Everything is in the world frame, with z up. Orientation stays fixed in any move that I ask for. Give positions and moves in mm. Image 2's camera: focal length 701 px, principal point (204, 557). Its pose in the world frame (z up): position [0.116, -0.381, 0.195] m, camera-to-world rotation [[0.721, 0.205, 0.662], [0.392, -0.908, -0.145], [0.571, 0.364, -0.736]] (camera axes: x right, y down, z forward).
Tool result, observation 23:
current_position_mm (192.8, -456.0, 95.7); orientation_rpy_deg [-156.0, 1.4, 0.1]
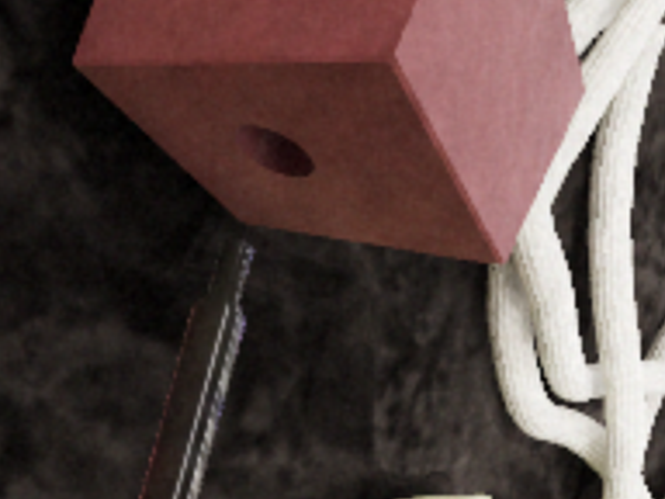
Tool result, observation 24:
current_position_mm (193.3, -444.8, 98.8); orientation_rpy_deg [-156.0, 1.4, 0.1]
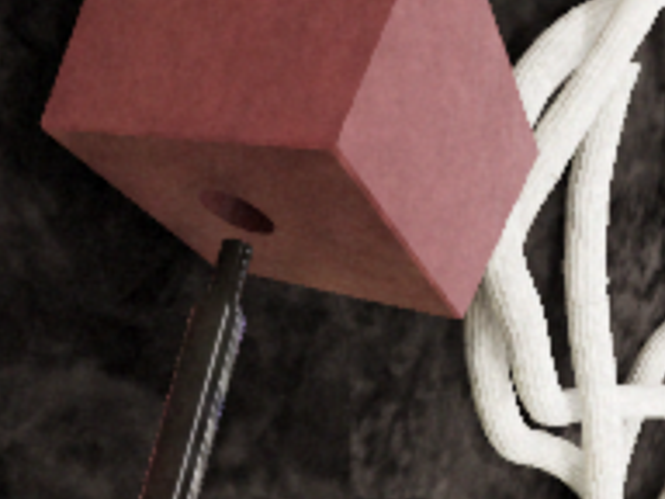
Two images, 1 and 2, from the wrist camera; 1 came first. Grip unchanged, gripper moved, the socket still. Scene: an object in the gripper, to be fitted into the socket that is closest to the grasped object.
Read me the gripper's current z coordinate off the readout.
98.8
